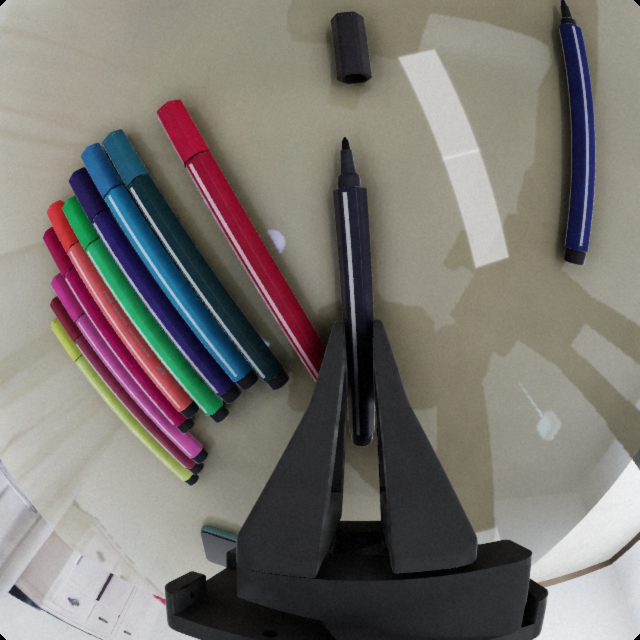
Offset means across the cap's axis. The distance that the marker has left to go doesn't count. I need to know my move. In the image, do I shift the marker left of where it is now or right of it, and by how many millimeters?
Right of it, 5.1 mm
